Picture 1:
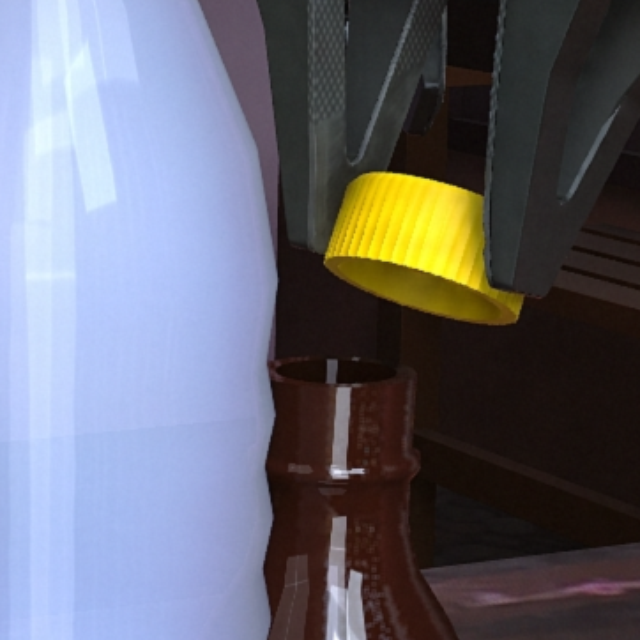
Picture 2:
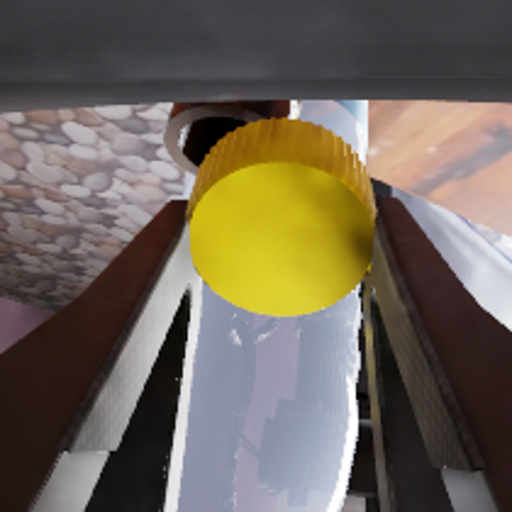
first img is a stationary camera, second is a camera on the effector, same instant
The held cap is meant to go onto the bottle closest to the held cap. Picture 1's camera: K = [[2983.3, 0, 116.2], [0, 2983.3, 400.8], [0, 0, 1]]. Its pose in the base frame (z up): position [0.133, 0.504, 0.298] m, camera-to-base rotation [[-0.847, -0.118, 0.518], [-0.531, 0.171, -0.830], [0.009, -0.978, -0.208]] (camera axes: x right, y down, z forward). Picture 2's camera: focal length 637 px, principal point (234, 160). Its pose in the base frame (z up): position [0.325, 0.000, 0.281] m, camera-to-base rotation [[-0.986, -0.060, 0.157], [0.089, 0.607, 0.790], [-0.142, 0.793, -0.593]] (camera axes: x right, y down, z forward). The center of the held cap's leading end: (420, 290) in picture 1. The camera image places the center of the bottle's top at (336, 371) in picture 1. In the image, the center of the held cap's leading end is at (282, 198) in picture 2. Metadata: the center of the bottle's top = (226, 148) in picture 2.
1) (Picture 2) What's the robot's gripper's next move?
Tilt the held cap's rear end 26 deg away from the camera, pivoting on its leading end. Move the held cap 11.5 mm left and 5.7 mm away from the camera. Then slide it straight on.
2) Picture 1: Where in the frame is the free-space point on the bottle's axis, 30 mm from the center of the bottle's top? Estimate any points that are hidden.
(340, 181)
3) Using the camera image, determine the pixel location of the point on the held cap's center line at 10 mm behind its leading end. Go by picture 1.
(438, 230)
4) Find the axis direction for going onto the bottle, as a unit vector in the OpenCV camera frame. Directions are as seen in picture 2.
[0.14, -0.79, 0.59]
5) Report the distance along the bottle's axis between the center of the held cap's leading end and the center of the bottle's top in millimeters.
13.5 mm
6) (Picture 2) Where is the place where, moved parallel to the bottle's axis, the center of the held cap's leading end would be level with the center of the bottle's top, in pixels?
(289, 139)
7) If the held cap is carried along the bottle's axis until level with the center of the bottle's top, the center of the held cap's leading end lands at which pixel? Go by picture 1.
(417, 376)
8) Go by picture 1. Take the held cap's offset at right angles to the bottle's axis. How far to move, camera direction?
2.1 mm away from the camera.
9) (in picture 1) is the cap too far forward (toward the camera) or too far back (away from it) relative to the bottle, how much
too far forward, 2.1 mm
